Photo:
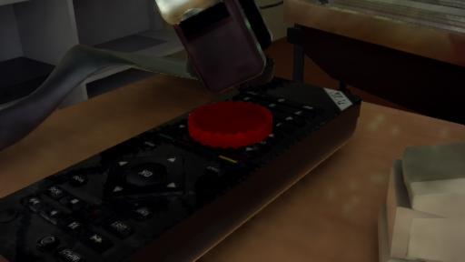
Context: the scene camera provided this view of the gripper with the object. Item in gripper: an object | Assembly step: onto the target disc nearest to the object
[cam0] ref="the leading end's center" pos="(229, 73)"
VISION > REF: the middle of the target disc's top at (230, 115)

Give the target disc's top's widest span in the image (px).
84 px
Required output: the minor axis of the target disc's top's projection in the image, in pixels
34 px
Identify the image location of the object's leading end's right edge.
(272, 76)
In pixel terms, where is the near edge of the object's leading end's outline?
(229, 88)
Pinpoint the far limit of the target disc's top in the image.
(229, 99)
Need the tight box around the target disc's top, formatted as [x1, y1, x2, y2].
[187, 99, 272, 133]
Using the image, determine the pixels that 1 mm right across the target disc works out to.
2.6
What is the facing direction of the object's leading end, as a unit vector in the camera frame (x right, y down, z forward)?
[-0.10, 0.90, 0.43]
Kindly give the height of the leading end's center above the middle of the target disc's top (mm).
17.2 mm
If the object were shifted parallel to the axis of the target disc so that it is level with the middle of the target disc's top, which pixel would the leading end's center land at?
(230, 115)
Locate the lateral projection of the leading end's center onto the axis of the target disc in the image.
(228, 73)
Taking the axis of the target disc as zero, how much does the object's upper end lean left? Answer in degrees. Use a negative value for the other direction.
-7
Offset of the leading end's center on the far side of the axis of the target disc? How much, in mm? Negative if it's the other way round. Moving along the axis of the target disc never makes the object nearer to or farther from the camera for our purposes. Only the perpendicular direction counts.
0.3
